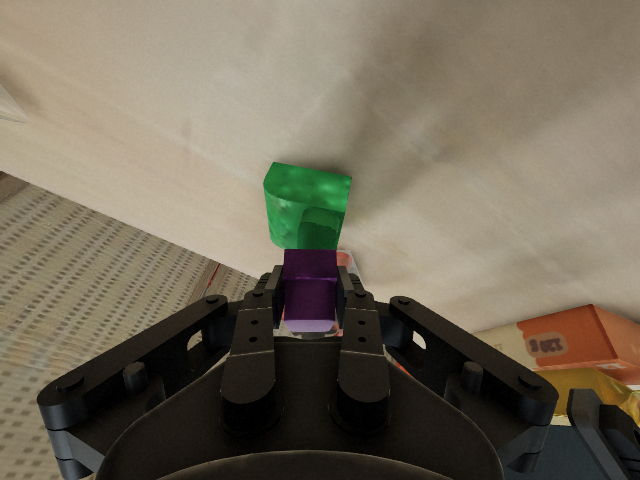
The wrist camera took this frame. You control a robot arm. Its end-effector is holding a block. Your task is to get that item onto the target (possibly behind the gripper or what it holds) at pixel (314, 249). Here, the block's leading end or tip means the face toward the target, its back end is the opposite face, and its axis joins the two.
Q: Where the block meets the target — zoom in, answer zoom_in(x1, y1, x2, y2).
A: zoom_in(200, 200, 390, 390)
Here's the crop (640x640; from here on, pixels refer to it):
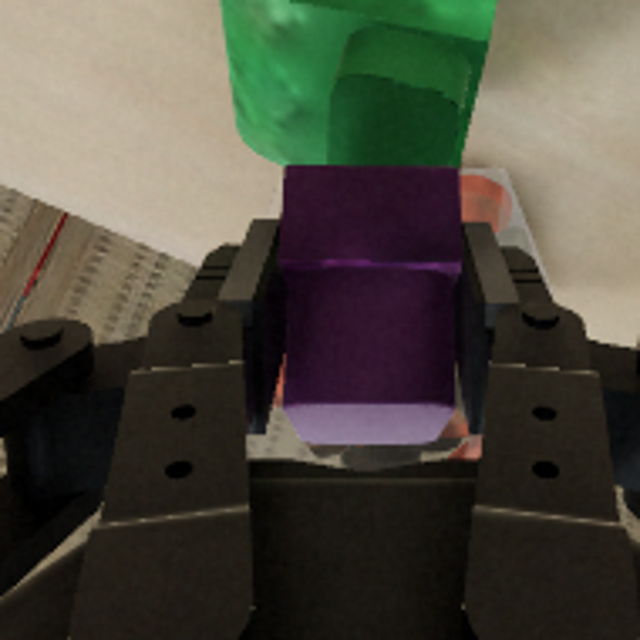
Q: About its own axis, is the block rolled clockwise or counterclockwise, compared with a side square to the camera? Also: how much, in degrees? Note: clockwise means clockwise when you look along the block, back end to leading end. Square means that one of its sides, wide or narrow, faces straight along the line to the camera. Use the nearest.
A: 0 deg
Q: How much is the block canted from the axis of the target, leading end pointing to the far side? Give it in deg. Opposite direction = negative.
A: -10
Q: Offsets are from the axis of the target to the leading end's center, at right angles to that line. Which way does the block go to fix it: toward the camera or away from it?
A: Away from the camera, 2.7 mm.
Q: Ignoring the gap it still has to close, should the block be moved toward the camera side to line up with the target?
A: No
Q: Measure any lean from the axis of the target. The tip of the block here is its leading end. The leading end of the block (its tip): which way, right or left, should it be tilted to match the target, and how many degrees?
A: Right, 13°
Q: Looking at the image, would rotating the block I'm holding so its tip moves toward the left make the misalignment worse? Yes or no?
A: Yes
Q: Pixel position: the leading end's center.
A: x=371, y=227
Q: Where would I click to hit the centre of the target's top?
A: x=387, y=166
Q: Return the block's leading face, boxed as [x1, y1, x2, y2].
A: [283, 163, 460, 272]
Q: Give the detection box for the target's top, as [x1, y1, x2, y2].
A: [326, 77, 459, 237]
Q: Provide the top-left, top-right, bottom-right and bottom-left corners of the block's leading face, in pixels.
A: x=283, y=163, x=460, y=165, x=434, y=272, x=307, y=271
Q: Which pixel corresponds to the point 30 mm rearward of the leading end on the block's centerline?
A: x=369, y=376
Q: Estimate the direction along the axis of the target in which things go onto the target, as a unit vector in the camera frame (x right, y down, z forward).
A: [0.19, -0.78, 0.60]
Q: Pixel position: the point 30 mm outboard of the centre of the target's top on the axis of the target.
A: x=356, y=287
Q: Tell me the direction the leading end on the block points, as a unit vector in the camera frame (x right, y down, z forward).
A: [-0.01, -0.90, 0.44]
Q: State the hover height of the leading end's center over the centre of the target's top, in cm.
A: 1.74 cm
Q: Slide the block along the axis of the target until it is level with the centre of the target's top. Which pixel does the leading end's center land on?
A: x=388, y=159
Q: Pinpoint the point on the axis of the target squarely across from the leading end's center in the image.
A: x=370, y=233
